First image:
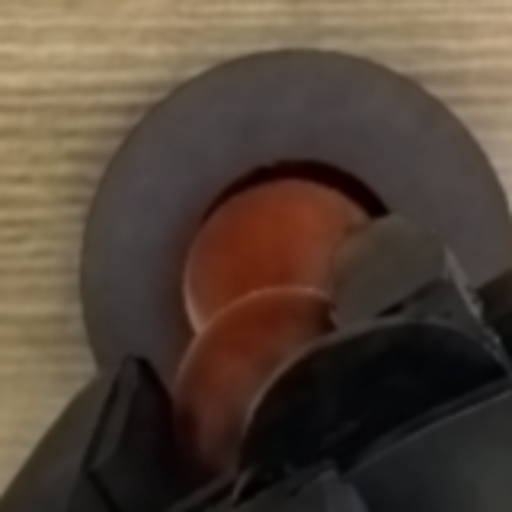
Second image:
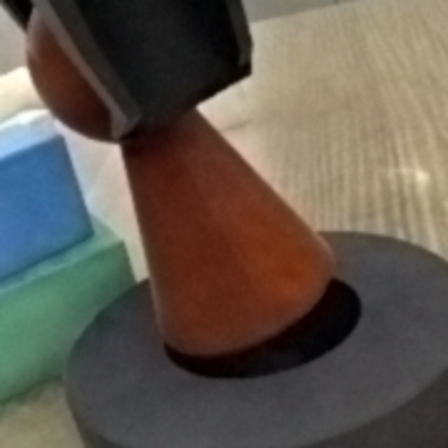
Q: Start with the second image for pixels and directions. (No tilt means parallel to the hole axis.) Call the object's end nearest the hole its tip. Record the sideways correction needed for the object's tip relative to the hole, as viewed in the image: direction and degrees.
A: Left, 13°
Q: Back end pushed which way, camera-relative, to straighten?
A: Away from the camera.
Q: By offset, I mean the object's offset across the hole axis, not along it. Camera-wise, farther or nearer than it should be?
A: Farther
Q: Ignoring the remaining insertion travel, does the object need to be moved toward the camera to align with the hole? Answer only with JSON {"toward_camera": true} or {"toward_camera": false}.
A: {"toward_camera": true}
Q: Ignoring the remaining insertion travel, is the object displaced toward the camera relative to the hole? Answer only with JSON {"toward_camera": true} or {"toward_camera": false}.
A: {"toward_camera": false}
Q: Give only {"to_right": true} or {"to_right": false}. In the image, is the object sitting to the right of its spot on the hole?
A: {"to_right": false}
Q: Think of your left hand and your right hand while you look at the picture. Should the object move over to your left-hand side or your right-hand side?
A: It should move over to the right-hand side.
